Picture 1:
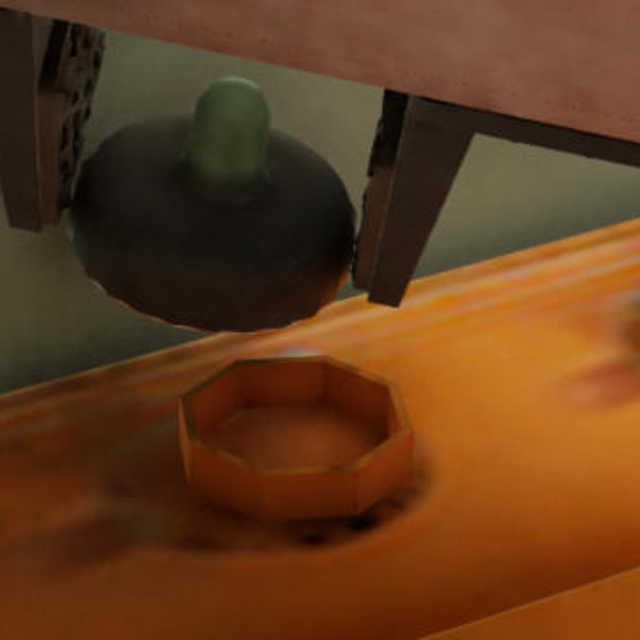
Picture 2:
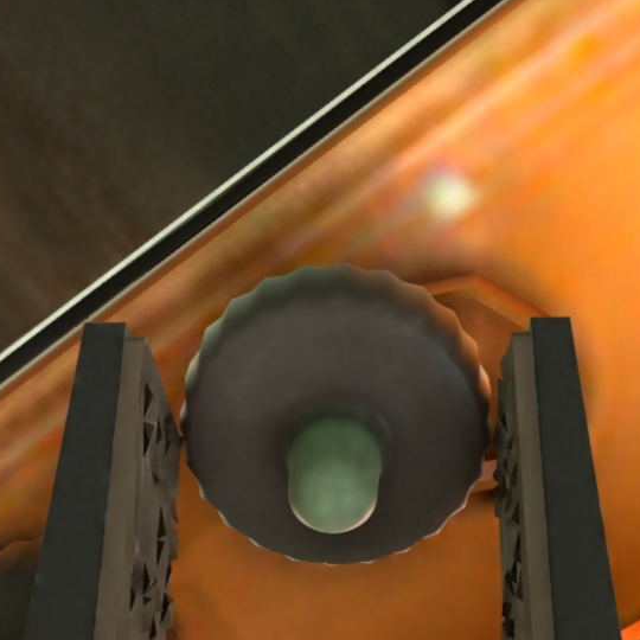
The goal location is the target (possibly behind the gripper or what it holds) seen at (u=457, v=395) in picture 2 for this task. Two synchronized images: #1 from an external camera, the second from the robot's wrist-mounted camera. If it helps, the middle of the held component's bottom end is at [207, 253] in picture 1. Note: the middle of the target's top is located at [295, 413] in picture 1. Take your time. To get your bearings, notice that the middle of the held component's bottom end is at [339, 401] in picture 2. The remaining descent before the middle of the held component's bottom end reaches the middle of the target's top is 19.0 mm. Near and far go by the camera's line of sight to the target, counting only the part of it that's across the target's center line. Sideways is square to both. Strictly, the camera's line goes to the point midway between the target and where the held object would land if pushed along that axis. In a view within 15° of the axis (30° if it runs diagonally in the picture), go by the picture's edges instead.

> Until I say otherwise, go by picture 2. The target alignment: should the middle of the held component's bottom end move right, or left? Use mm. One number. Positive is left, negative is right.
-13.4

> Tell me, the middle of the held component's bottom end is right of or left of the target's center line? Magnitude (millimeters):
13.4 mm left
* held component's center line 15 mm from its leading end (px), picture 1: [225, 154]
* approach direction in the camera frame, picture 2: [0.10, -0.33, 0.94]
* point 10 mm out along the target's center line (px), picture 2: [448, 423]

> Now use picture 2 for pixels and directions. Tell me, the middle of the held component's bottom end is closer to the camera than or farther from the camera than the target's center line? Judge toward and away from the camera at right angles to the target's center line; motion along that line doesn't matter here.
closer

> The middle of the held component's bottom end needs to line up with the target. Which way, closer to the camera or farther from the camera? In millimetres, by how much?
1.2 mm farther
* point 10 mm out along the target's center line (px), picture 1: [296, 345]
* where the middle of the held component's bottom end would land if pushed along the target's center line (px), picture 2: [366, 349]
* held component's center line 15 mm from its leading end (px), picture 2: [335, 462]

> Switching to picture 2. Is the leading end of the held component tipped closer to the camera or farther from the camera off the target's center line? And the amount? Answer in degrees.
1 degree closer
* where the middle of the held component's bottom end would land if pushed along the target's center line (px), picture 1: [207, 383]
